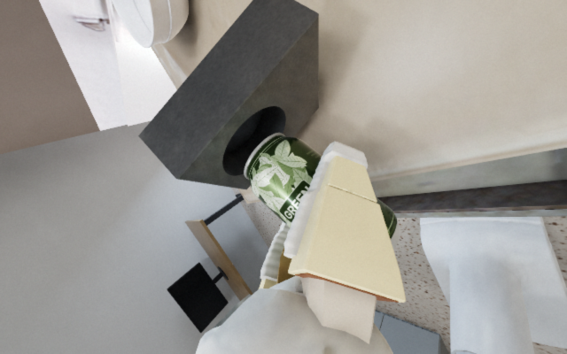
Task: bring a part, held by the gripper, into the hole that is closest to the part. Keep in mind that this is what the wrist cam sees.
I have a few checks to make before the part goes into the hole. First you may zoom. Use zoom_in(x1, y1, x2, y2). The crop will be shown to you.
zoom_in(180, 60, 340, 220)
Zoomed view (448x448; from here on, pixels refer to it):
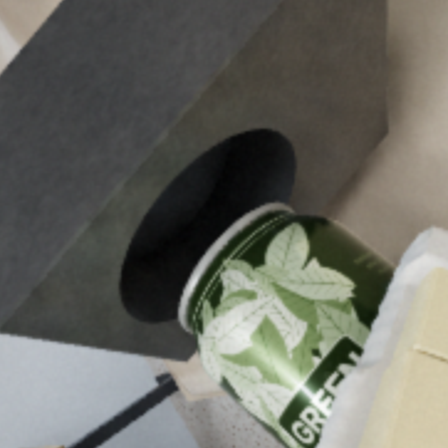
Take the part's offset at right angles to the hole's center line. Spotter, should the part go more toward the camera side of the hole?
Yes
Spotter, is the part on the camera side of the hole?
No
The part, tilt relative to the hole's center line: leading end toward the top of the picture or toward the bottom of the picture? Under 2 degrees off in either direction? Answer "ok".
ok
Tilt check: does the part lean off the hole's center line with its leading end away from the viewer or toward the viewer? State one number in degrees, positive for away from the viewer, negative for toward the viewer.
0
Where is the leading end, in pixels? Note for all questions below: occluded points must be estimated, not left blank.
(237, 268)
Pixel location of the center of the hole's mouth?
(216, 235)
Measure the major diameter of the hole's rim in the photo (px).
237 px
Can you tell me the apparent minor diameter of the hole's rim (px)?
113 px
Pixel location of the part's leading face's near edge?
(210, 245)
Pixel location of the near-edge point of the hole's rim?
(165, 187)
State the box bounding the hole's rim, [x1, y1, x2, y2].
[119, 128, 296, 322]
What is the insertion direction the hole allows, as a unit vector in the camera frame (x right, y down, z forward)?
[-0.72, -0.65, 0.24]
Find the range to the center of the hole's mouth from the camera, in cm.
15.0 cm
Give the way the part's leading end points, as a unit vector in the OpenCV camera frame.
[-0.74, -0.64, 0.23]
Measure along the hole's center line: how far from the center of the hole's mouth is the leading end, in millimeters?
2.7 mm
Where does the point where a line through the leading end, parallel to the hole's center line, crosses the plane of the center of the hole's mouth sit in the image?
(232, 263)
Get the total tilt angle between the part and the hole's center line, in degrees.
1 degree
